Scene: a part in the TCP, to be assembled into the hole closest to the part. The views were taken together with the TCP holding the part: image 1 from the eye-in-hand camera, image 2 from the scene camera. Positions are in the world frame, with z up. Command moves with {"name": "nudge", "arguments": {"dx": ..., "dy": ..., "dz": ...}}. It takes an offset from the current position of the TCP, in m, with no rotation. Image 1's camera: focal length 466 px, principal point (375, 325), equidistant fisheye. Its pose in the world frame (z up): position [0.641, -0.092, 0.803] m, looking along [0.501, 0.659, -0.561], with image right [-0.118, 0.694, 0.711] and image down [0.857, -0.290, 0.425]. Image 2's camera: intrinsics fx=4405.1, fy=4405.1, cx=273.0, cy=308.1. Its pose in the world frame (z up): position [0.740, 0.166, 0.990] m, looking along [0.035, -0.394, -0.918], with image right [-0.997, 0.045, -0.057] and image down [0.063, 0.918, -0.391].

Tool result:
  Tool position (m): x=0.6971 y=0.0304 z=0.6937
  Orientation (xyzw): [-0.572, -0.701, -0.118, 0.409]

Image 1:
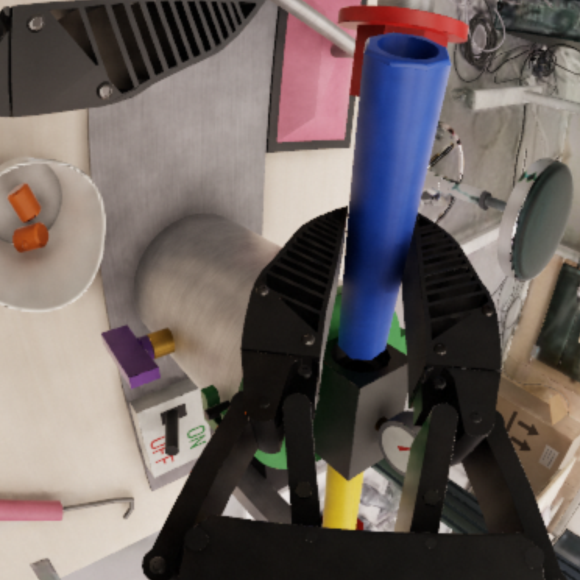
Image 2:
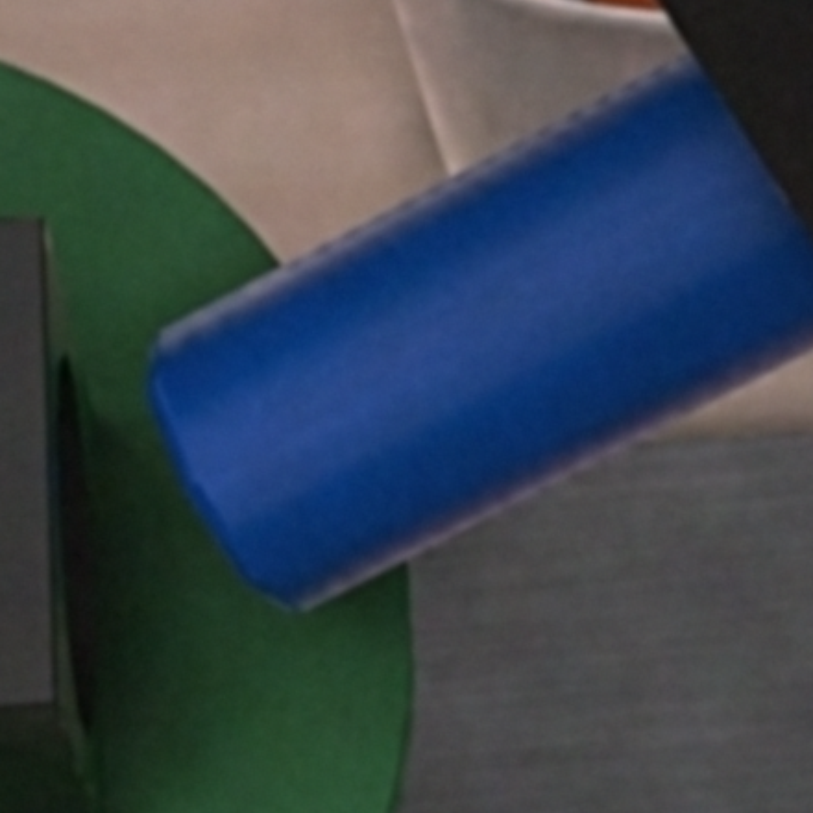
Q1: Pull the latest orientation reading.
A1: [-0.572, -0.701, -0.118, 0.409]

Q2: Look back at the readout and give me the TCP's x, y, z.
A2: x=0.6971 y=0.0304 z=0.6937

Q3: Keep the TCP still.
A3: {"name": "nudge", "arguments": {"dx": 0.0000, "dy": 0.0000, "dz": 0.0000}}
